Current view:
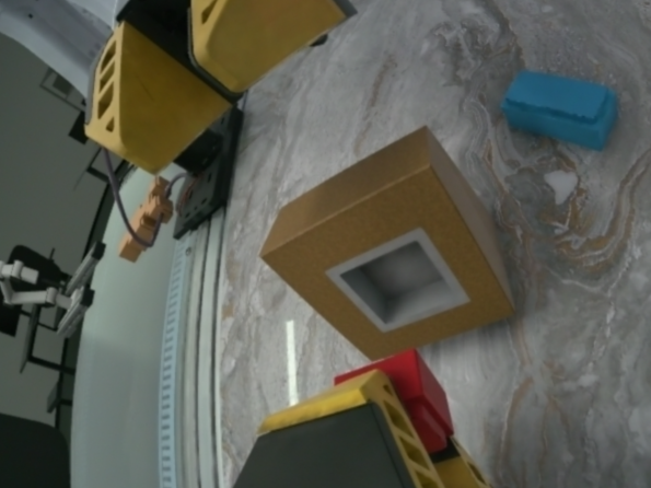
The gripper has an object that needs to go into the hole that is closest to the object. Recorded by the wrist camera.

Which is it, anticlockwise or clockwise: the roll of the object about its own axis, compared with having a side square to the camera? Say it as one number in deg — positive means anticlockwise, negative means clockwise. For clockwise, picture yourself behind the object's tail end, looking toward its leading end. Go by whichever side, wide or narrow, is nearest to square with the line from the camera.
22

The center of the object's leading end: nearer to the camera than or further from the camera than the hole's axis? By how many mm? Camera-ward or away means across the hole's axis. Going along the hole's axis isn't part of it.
further, 14.4 mm

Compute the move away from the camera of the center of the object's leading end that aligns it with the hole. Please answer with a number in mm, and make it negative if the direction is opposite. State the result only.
-14.4

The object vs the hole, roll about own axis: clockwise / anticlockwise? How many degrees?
clockwise, 6 degrees

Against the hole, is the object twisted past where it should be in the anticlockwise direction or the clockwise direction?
clockwise

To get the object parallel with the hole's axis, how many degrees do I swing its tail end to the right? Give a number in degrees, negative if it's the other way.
-7

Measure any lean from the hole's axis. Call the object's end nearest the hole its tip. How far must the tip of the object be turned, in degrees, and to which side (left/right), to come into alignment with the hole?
7 degrees, right

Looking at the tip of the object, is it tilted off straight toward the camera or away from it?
Away

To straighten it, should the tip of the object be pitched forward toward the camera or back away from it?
The tip should be pitched forward toward the camera.
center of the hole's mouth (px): (399,287)
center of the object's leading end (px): (392,386)
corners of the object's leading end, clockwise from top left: (332,377), (415,347), (446,393), (373,417)
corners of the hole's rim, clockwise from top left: (338,274), (416,239), (457,298), (386,325)
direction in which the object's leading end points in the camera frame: [-0.08, -0.59, 0.81]
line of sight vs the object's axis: 54 degrees
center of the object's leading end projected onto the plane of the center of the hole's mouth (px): (396,310)
